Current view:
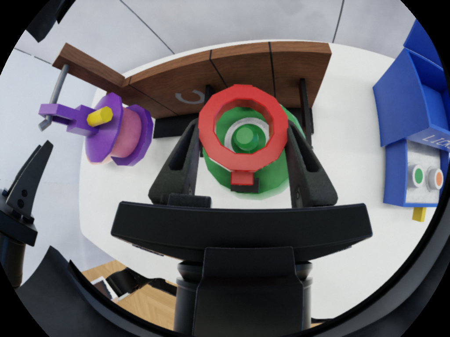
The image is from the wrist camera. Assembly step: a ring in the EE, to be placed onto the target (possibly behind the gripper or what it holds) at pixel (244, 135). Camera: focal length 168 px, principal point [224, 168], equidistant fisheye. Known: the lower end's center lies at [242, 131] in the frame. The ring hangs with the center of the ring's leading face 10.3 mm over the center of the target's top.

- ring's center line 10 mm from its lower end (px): [243, 126]
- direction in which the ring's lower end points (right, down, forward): [0.04, 0.11, 0.99]
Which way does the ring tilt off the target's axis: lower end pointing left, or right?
left
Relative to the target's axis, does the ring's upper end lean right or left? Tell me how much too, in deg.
right, 15°
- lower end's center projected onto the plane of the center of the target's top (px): [245, 134]
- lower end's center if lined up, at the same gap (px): [242, 131]
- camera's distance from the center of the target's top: 13.6 cm
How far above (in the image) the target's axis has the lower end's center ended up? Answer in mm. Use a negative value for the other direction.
+0.6
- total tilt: 16°
